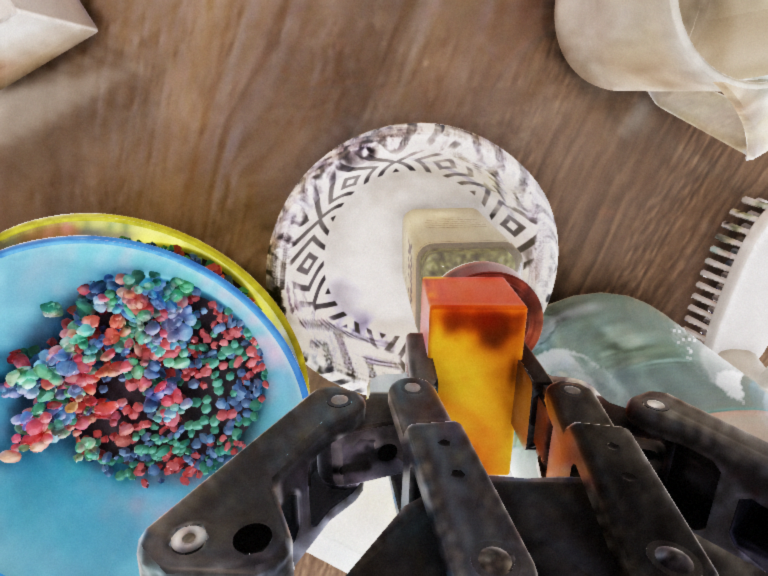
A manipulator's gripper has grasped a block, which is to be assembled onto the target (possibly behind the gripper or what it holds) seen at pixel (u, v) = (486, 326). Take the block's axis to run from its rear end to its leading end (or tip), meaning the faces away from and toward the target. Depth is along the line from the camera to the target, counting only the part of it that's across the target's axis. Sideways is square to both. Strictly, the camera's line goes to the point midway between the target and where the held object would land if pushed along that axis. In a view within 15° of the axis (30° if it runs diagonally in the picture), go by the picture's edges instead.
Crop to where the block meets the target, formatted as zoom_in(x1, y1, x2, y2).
zoom_in(330, 210, 620, 500)
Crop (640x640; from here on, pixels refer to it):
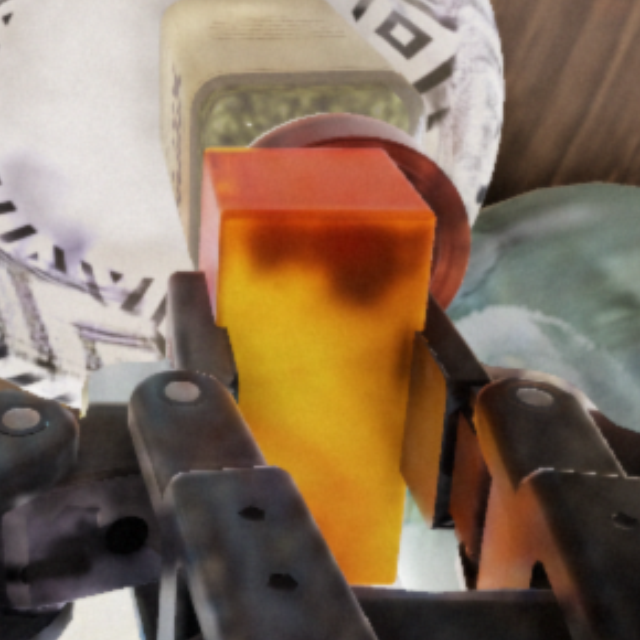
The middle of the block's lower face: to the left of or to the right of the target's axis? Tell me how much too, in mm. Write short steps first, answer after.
Leading end at [283, 318], target at [344, 258]
Gap along the axis ≈ 8.2 mm
Pushed straight on, it lands at [274, 294]
Its miss has a component of 79.4 px to the left
Scale that way ≈ 5.91 px/mm
Offset = 79.4 / 5.91 = 13.4 mm
=> left, 13.4 mm
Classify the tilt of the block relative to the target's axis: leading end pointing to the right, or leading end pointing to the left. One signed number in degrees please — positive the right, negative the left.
+1
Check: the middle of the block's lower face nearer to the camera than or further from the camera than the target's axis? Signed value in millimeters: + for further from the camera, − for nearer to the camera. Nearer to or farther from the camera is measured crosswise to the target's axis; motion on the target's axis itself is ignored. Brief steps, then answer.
Leading end at [283, 318], target at [344, 258]
Gap along the axis ≈ 8.2 mm
Pushed straight on, it lands at [274, 294]
Its miss has a component of 4.9 px further from the camera
Scale that way ≈ 5.14 px/mm
Offset = 4.9 / 5.14 = 1.0 mm
=> +1.0
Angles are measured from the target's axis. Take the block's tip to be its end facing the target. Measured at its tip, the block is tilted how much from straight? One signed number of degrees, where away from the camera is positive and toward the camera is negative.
+4°
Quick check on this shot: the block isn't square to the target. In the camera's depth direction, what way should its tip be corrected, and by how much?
Toward the camera, 4°
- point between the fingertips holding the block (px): [289, 324]
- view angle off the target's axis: 30°
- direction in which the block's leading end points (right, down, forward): [-0.01, -0.32, 0.95]
